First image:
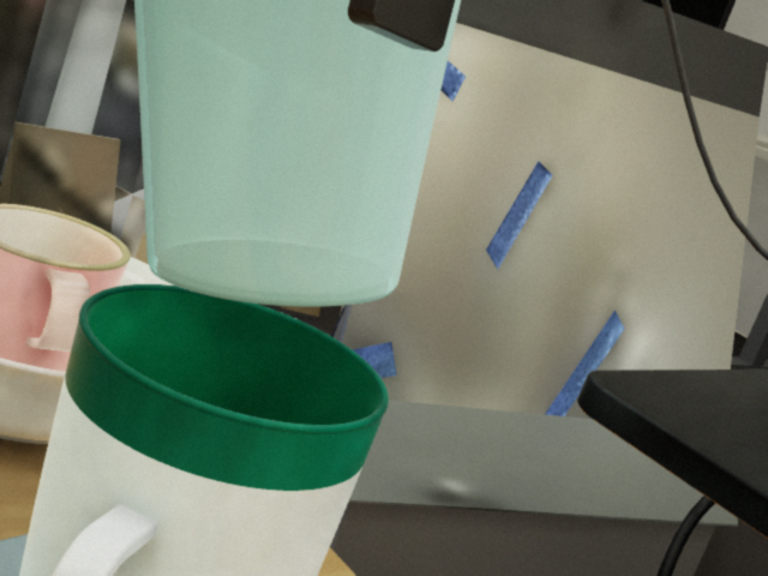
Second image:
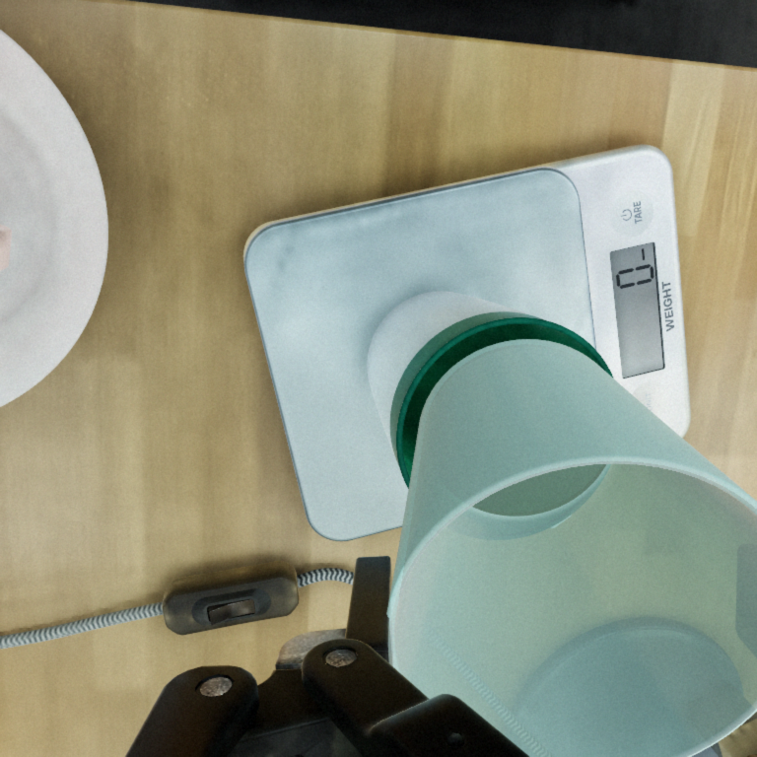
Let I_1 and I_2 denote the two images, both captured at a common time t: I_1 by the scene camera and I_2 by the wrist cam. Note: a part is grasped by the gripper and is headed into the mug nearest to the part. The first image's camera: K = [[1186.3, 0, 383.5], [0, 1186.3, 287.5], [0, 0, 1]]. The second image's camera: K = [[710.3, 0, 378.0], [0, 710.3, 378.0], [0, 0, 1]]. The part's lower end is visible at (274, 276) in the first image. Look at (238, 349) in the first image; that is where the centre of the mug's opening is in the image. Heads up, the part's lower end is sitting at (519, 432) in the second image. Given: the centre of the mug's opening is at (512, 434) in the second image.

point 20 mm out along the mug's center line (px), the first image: (264, 271)
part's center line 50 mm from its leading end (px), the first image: (291, 62)
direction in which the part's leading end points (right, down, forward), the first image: [-0.10, 0.97, 0.23]
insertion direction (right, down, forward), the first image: [-0.32, 0.91, 0.27]
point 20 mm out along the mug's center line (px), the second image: (535, 456)
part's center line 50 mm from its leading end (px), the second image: (554, 534)
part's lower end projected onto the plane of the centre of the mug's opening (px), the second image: (500, 414)
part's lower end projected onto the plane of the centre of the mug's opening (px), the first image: (252, 342)

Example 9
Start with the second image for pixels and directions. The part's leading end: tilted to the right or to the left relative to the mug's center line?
right

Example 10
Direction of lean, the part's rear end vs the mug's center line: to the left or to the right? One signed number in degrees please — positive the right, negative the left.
-11

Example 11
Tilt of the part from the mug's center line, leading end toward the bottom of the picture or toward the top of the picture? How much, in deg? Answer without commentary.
up, 8°

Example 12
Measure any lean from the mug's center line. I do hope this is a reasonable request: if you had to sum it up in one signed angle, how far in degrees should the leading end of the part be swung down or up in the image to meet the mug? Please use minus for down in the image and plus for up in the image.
-8°

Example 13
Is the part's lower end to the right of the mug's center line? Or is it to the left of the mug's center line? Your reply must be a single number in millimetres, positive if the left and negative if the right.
4.2

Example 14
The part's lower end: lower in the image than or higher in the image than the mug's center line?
higher

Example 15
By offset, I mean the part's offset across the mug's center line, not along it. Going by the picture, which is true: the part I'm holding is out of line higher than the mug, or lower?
higher
